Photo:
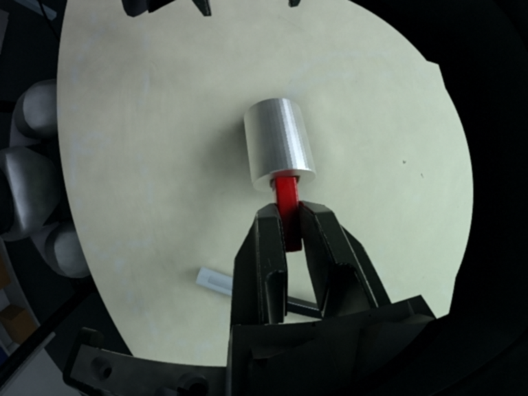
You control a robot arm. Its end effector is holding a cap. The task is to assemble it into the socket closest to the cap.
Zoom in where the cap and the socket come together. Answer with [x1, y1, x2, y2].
[210, 110, 340, 240]
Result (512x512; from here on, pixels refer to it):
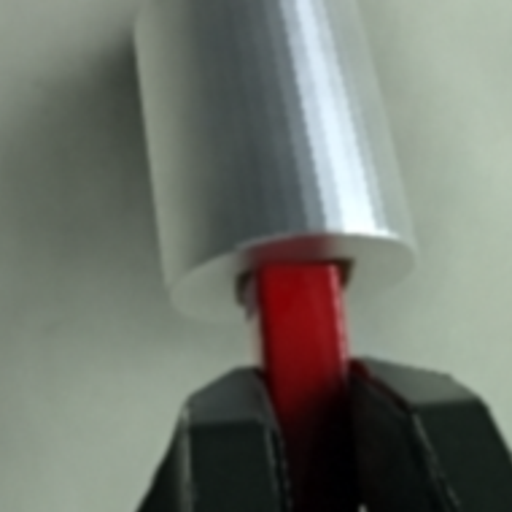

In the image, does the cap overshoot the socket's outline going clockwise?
Yes.

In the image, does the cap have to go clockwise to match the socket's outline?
No.

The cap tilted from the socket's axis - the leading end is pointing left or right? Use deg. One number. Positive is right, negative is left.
+3.6

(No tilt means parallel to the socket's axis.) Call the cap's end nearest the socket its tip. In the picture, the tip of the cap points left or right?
right

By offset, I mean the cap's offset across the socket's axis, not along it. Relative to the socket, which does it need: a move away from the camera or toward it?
away

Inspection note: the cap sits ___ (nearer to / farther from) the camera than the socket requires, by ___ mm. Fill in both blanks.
Nearer to, 5.0 mm

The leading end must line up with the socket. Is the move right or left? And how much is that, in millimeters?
0.4 mm right

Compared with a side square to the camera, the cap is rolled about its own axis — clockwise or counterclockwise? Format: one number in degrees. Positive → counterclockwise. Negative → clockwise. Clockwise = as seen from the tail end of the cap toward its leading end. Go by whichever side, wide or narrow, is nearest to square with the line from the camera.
-14.1
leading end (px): [289, 279]
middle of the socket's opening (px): [293, 283]
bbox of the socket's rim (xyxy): [238, 256, 353, 308]
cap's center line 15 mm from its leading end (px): [301, 395]
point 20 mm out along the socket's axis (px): [318, 432]
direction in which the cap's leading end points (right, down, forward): [-0.07, -0.96, 0.27]
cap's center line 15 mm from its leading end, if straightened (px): [309, 394]
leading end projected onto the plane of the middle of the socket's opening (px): [288, 271]
